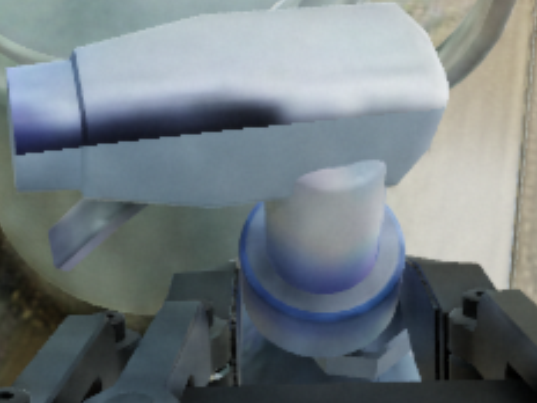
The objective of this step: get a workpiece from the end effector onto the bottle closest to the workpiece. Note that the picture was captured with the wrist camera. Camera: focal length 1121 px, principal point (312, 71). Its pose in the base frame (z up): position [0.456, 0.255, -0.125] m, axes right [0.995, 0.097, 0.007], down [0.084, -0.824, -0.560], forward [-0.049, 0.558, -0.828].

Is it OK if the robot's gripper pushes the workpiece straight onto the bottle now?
No. Tilt the workpiece's back end 5° nearer to the camera, pivoting on its bottom. Move the workpiece 8 mm to the right. Then guide it straight on.

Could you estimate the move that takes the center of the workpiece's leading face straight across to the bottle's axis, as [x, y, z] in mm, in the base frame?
[8.0, 0.4, 0.0]

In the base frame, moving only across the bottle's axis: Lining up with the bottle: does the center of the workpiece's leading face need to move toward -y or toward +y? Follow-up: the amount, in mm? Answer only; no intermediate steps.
0 mm

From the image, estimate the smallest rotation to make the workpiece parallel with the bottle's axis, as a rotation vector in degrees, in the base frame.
[5, 0, 0]

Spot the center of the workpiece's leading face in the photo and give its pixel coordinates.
(320, 283)

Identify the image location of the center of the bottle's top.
(358, 298)

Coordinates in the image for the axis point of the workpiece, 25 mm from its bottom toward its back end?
(323, 218)

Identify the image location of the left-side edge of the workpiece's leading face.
(241, 277)

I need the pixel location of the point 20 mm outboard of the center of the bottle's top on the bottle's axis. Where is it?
(362, 257)

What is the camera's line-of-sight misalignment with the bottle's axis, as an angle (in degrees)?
23°

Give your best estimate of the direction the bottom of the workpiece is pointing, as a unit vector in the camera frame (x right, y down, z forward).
[-0.02, 0.63, 0.77]

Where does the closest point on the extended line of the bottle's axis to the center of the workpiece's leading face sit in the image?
(359, 285)

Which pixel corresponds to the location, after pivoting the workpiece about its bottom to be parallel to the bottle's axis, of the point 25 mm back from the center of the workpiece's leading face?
(322, 228)

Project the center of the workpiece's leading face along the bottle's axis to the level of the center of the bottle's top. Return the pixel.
(320, 296)

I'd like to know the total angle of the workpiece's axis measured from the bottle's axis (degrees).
5°
